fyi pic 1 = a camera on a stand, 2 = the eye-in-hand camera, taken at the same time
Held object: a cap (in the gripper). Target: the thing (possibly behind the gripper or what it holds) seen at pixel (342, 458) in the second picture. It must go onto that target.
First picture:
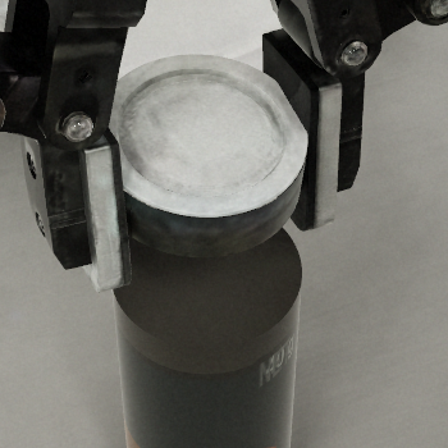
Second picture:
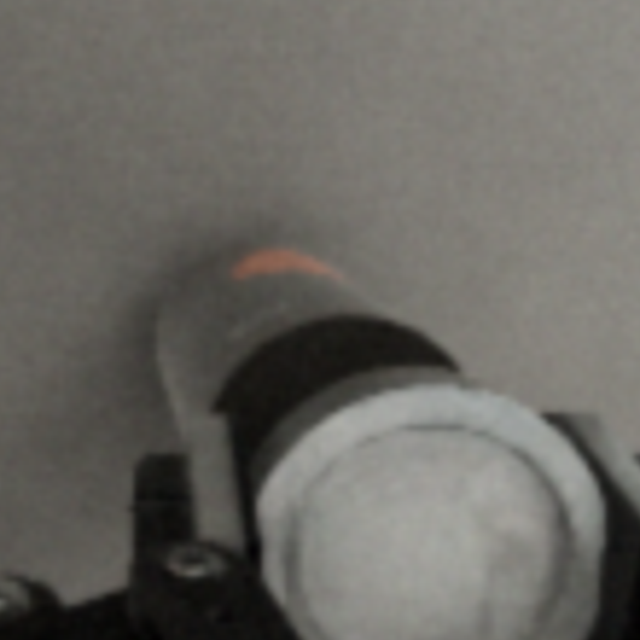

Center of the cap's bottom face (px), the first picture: [197, 175]
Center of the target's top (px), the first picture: [206, 270]
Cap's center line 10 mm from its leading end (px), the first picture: [201, 140]
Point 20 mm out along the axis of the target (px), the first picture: [206, 208]
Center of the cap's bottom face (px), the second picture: [402, 535]
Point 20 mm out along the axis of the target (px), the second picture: [374, 502]
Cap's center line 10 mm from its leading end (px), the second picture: [419, 561]
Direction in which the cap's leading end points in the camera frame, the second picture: [0.02, -0.27, 0.96]
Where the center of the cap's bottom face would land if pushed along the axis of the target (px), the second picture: [350, 465]
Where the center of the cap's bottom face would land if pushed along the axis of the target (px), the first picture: [199, 268]
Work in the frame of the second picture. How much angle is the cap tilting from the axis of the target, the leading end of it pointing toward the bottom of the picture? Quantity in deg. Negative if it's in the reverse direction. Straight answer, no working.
3
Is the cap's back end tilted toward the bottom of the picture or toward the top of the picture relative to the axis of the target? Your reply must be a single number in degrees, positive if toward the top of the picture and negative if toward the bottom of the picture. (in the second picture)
3
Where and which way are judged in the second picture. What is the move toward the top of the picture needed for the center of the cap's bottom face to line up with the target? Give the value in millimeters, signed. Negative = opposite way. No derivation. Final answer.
1
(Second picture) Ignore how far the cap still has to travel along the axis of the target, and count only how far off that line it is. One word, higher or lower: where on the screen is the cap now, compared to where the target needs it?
lower
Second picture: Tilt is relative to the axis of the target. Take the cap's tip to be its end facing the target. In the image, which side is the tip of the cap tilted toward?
Right
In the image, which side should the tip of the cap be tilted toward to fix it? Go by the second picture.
Left
